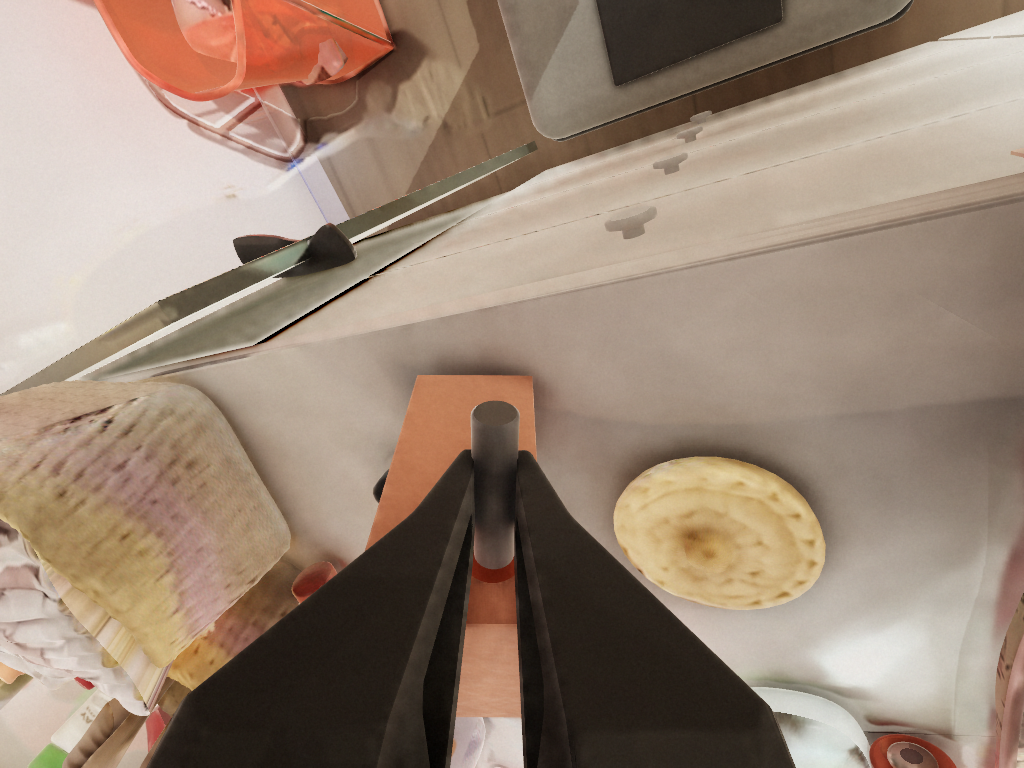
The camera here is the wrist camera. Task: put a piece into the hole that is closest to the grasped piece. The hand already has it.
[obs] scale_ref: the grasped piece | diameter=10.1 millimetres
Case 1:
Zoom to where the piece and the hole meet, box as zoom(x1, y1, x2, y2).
zoom(390, 450, 630, 690)
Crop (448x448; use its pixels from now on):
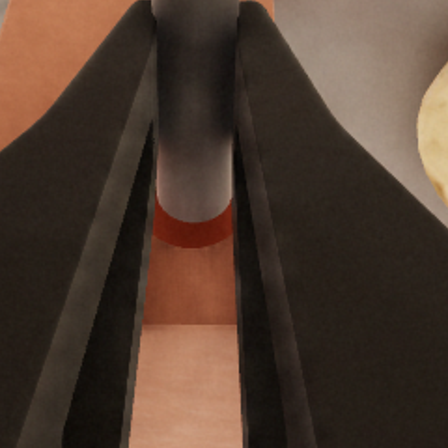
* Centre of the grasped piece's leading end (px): [194, 198]
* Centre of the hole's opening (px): [193, 199]
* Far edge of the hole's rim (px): [192, 155]
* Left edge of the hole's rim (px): [138, 202]
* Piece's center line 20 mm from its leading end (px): [195, 91]
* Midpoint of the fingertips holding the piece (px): [198, 37]
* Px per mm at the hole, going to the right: 7.2
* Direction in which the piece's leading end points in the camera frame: [-0.02, 0.85, 0.53]
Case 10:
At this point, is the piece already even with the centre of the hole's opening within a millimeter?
No
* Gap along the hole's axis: 3.5 mm
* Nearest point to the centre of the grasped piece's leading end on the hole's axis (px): [192, 183]
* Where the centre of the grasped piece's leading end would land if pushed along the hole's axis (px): [194, 214]
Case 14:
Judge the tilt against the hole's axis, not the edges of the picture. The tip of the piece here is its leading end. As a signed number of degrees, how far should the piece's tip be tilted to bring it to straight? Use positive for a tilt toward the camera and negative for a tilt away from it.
-2°
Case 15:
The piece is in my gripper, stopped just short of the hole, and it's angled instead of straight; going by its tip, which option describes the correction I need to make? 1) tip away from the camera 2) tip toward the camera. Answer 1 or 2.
1
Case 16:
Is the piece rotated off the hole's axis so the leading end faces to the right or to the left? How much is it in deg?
1 degree left
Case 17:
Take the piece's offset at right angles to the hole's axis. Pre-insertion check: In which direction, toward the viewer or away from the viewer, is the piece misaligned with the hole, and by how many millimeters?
Toward the viewer, 2.4 mm
